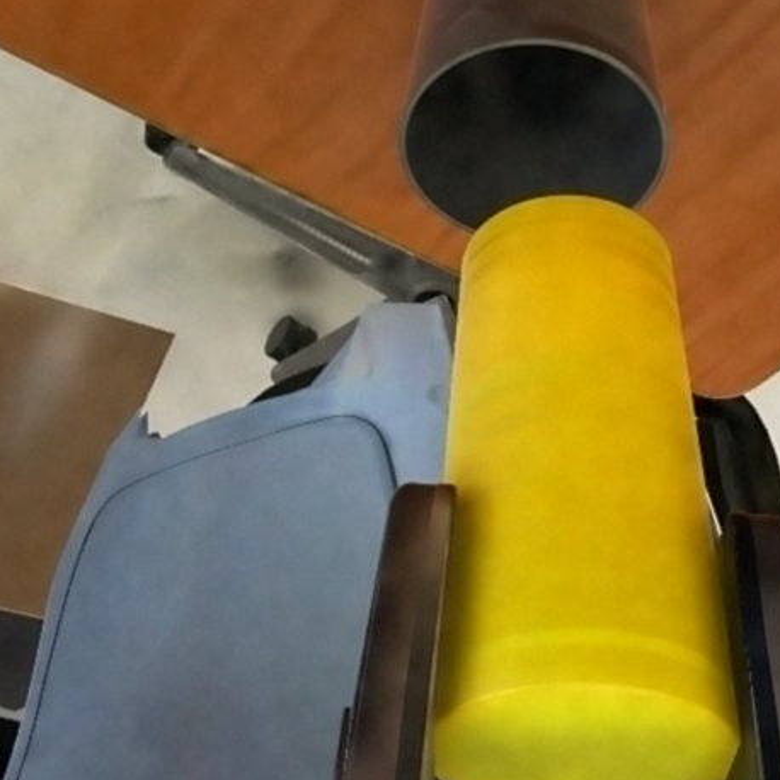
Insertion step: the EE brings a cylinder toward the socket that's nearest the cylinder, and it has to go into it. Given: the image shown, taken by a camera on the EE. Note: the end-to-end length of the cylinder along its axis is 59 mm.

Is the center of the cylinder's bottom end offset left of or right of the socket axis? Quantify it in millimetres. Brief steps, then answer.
Leading end at [566, 270], socket at [533, 150]
Gap along the axis ≈ 24.0 mm
Pushed straight in, it lands at [563, 158]
Its miss has a component of 29.8 px right
Scale that way ≈ 6.18 px/mm
Offset = 29.8 / 6.18 = 4.8 mm
=> Right, 4.8 mm
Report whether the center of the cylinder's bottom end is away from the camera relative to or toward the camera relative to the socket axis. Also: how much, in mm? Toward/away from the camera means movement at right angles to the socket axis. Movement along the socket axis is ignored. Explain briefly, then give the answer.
Leading end at [566, 270], socket at [533, 150]
Gap along the axis ≈ 24.0 mm
Pushed straight in, it lands at [563, 158]
Its miss has a component of 7.9 px away from the camera
Scale that way ≈ 4.7 px/mm
Offset = 7.9 / 4.7 = 1.7 mm
=> Away, 1.7 mm
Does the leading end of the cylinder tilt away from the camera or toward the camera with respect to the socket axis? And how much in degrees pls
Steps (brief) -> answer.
Leading end at [566, 270]
50 mm back along its center line: [578, 650]
If it were straight, that would be at [576, 651]
The difference has a component of 0.2 px toward the camera
At about 4.72 px/mm, that's 0.2 / 4.72 = 0.0 mm
Its back end leans asin(0.0 / 50) = 0° that way
=> 0°
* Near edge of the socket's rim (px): [531, 44]
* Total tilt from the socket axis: 0°
